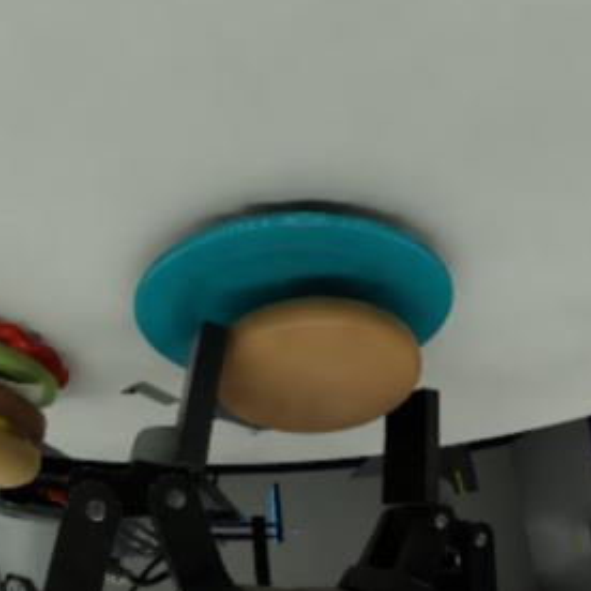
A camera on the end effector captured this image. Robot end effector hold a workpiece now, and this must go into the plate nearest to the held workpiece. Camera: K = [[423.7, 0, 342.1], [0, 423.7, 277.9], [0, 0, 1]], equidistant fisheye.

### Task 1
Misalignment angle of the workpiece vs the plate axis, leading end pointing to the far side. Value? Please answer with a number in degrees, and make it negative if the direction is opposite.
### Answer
11
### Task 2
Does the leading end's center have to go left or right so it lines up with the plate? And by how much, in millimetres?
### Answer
Left, 6 mm
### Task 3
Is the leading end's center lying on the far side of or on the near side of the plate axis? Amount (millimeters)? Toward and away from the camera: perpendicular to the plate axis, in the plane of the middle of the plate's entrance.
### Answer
Far side, 7 mm
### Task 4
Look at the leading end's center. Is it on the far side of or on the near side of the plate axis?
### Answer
Far side
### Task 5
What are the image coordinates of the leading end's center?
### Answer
(315, 363)
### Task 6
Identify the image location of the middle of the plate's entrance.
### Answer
(294, 329)
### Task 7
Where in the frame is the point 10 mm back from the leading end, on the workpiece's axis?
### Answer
(317, 390)
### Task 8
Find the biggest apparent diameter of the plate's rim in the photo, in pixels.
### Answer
289 px
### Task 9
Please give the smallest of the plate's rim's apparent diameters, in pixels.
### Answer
147 px
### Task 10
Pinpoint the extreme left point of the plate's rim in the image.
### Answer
(155, 338)
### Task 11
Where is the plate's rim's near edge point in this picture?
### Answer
(283, 232)
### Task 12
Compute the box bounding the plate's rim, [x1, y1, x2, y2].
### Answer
[148, 235, 436, 383]
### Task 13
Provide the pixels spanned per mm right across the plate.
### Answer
3.2
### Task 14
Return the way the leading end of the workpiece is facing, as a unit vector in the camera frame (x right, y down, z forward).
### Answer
[-0.10, -0.68, 0.72]
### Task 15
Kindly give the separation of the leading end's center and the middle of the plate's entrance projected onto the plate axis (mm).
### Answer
9 mm
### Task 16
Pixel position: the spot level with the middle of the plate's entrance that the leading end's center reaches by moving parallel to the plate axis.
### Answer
(312, 338)
